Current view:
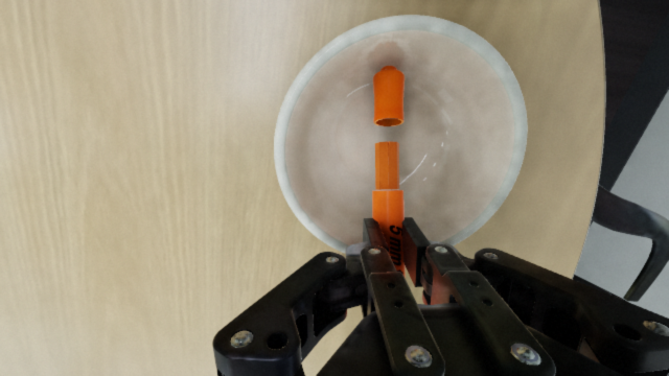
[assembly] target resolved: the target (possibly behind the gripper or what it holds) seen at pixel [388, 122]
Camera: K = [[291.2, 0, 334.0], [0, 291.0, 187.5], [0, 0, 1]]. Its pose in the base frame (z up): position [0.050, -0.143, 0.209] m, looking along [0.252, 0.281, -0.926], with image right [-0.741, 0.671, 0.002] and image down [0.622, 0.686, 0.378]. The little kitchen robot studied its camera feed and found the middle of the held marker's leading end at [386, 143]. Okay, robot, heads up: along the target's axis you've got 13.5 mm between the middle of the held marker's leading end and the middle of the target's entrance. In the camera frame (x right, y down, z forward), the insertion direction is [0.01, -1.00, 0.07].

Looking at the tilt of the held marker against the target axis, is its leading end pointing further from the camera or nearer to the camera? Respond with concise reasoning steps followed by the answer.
If it were straight, the held marker would be seen about 77° from end-on
It's seen about 82° from end-on
Its rear end leans 82 - 77 = 5° further from the camera, so its leading end points nearer to the camera
=> nearer

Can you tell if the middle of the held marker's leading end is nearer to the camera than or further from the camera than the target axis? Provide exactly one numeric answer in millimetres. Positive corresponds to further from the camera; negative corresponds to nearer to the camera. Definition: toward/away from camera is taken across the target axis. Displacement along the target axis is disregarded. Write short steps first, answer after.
Leading end at [386, 143], target at [388, 122]
Gap along the axis ≈ 13.5 mm
Pushed straight in, it lands at [387, 120]
Its miss has a component of 2.5 px nearer to the camera
Scale that way ≈ 0.52 px/mm
Offset = 2.5 / 0.52 = 4.8 mm
=> -4.8

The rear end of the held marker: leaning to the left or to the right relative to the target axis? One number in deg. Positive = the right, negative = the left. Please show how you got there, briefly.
Leading end at [386, 143]
50 mm back along its center line: [388, 230]
If it were straight, that would be at [386, 231]
The difference has a component of 1.3 px to the right
At about 1.8 px/mm, that's 1.3 / 1.8 = 0.7 mm
Its rear end leans asin(0.7 / 50) = 1° that way, so its leading end points to the left
=> 1

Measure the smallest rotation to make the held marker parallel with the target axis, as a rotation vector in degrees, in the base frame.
[4, -3, -2]

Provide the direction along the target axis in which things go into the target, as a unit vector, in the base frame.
[-0.61, -0.65, -0.45]

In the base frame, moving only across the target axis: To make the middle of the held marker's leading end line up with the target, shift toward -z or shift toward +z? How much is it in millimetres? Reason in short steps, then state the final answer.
Move to the right ≈ 1.0 mm, along [-0.77, 0.61, 0.17]
Move further from the camera ≈ 4.9 mm, along [0.16, 0.45, -0.88]
z: 1.0 × 0.17 + 4.9 × -0.88 = -4.1 mm
=> -z, 4.1 mm

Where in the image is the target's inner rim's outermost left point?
[375, 122]

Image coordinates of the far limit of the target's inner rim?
[388, 126]

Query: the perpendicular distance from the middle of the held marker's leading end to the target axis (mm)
4.9 mm
